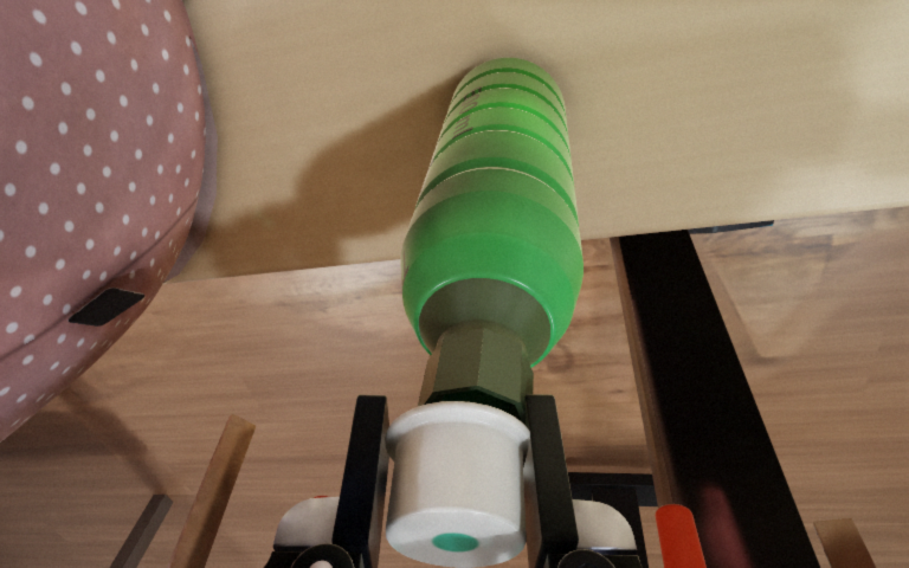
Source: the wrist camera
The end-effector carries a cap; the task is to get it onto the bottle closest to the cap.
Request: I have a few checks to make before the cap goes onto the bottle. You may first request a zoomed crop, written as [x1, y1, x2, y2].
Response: [310, 338, 540, 568]
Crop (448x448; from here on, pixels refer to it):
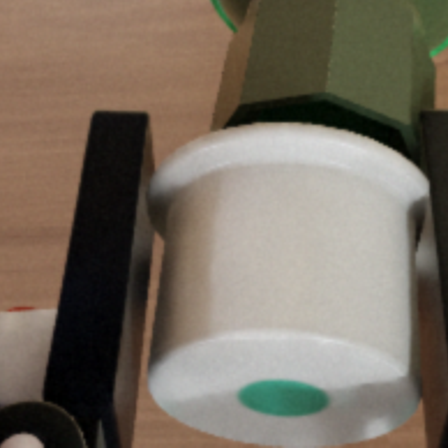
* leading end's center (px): (291, 203)
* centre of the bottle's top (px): (319, 167)
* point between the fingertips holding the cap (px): (284, 151)
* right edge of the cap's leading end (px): (437, 214)
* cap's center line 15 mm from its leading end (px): (285, 322)
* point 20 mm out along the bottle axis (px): (303, 311)
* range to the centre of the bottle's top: 14.0 cm
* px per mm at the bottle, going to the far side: 4.9
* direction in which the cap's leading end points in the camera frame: [0.05, -0.69, 0.72]
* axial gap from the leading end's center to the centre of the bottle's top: 5.6 mm
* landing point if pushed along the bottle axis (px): (296, 166)
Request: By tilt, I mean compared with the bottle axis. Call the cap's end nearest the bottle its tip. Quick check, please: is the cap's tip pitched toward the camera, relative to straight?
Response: Yes
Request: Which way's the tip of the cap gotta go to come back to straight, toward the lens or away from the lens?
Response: Away
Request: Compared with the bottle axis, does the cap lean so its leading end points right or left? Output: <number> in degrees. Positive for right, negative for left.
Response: -4
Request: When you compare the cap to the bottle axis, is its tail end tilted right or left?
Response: right
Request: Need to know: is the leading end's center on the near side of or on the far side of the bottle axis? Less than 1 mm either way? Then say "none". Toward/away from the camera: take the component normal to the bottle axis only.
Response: none
